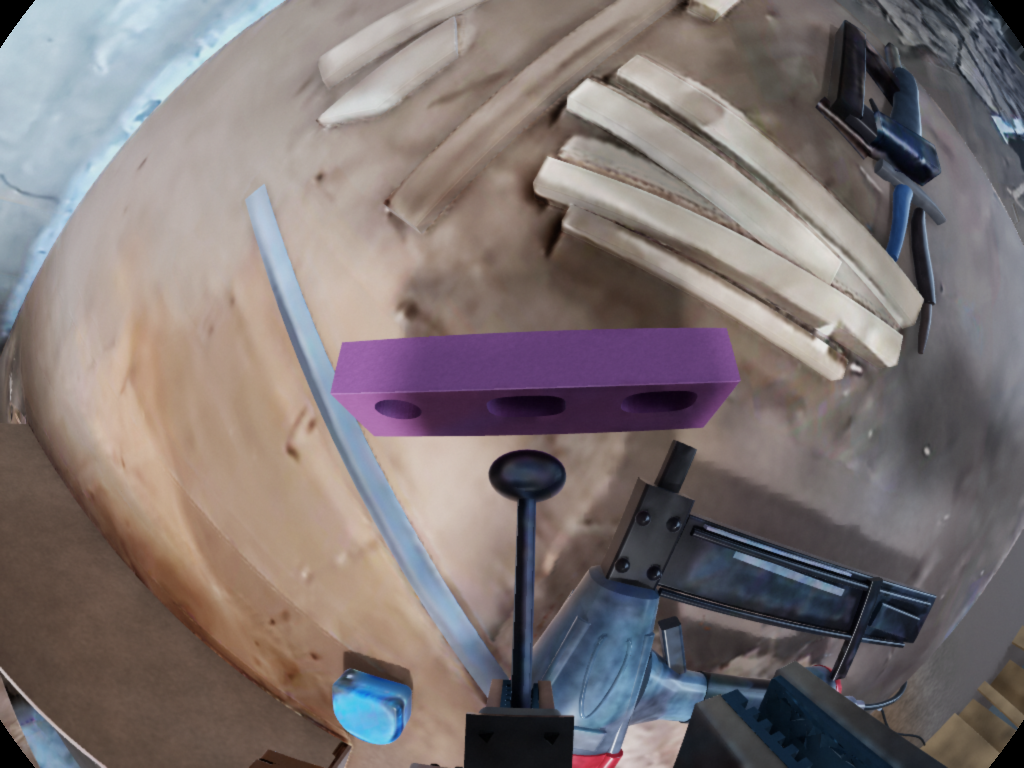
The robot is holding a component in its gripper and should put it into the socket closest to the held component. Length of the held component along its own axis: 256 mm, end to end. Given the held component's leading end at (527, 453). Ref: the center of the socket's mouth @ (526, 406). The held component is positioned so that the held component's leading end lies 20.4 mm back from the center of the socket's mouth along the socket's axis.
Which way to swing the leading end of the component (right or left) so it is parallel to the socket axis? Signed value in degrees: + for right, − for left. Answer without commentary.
-1
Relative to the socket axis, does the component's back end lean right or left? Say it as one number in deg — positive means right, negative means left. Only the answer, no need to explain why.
-1
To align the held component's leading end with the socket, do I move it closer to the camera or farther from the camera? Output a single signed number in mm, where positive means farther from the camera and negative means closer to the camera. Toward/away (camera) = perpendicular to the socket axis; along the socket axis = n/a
-13
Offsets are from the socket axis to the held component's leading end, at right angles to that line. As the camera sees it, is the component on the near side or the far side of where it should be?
the far side
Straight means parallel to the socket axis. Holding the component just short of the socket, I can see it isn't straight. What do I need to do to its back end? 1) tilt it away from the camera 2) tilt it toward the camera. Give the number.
1
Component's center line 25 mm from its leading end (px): (526, 499)
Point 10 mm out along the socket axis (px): (526, 425)
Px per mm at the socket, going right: 2.0
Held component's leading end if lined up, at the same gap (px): (526, 444)
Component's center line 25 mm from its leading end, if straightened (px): (527, 500)
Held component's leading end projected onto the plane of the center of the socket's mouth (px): (527, 416)
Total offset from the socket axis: 13 mm
